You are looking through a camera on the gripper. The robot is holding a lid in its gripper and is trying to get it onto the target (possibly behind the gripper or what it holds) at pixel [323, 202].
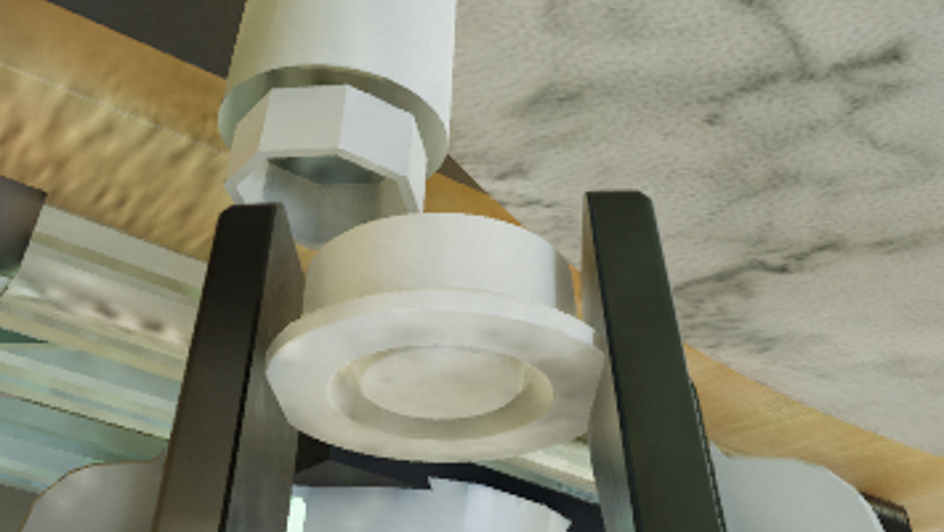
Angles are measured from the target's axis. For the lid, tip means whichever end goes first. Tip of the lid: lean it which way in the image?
Right
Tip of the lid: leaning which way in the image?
Left
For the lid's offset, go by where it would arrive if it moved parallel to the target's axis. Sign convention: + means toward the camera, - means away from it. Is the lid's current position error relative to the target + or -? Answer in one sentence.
The error is +.
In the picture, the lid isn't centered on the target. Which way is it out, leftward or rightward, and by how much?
Rightward, 14 mm
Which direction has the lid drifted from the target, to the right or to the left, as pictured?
It has drifted to the right.
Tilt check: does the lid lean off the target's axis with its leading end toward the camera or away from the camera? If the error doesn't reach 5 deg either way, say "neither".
neither
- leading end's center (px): (438, 285)
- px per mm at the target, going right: 8.7
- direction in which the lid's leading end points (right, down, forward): [0.03, -0.72, 0.69]
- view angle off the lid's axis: 61 deg
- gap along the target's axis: 9 mm
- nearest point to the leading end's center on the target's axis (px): (312, 276)
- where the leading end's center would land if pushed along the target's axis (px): (442, 209)
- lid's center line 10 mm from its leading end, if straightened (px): (433, 377)
